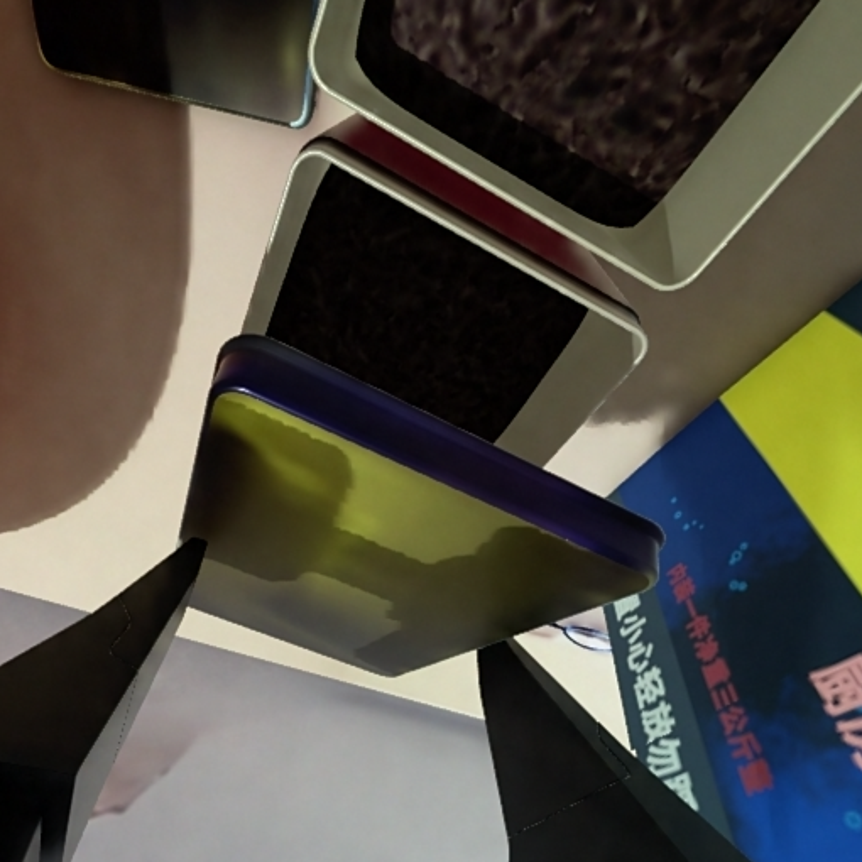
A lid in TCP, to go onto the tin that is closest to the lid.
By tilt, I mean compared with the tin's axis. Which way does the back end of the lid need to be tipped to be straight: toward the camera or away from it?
The back end needs to be tipped toward the camera.
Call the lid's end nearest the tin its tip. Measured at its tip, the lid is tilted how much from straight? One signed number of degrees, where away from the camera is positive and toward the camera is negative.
-18°
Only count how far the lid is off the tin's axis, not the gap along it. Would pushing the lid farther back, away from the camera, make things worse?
Yes
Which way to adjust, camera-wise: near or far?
Near.
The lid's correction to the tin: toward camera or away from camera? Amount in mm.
Toward camera, 19 mm.
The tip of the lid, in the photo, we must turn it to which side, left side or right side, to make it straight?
left
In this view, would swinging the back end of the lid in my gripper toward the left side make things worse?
Yes
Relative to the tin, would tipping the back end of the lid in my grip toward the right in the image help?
Yes
